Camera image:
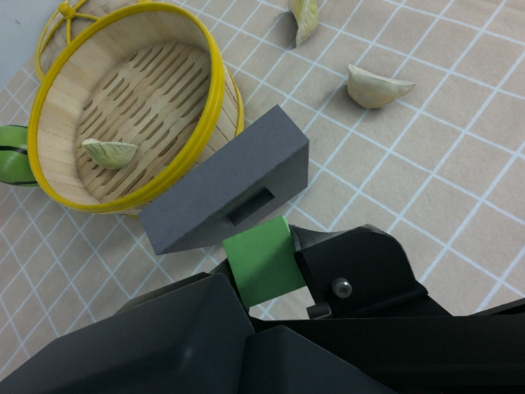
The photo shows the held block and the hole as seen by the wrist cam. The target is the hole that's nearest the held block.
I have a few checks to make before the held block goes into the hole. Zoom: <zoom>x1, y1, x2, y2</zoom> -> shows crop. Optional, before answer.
<zoom>160, 160, 350, 350</zoom>
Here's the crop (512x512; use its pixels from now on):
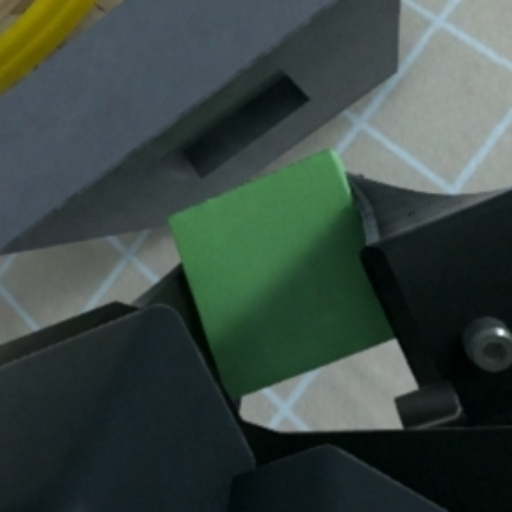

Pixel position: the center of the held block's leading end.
(263, 182)

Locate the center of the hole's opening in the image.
(233, 133)

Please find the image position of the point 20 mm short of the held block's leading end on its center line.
(298, 271)

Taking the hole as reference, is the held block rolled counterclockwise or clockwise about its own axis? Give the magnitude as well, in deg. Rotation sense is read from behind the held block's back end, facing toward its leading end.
2.3° clockwise

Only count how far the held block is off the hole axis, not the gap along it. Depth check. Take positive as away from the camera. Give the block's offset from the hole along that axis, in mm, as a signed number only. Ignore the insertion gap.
-9

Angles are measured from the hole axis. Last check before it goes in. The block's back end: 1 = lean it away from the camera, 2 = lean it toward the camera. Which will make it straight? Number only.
2

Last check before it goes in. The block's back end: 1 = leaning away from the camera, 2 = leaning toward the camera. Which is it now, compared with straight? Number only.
1

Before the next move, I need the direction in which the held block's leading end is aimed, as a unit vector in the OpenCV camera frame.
[-0.37, -0.90, 0.22]

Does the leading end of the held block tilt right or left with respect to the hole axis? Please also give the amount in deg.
11.7° right

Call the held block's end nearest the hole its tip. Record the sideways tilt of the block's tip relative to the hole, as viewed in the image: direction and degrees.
Right, 11.7°

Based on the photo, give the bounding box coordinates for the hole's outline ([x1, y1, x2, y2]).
[131, 67, 311, 180]

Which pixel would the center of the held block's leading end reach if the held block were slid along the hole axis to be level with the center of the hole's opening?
(226, 125)

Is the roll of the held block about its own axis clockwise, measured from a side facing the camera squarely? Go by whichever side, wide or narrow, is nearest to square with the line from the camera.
No
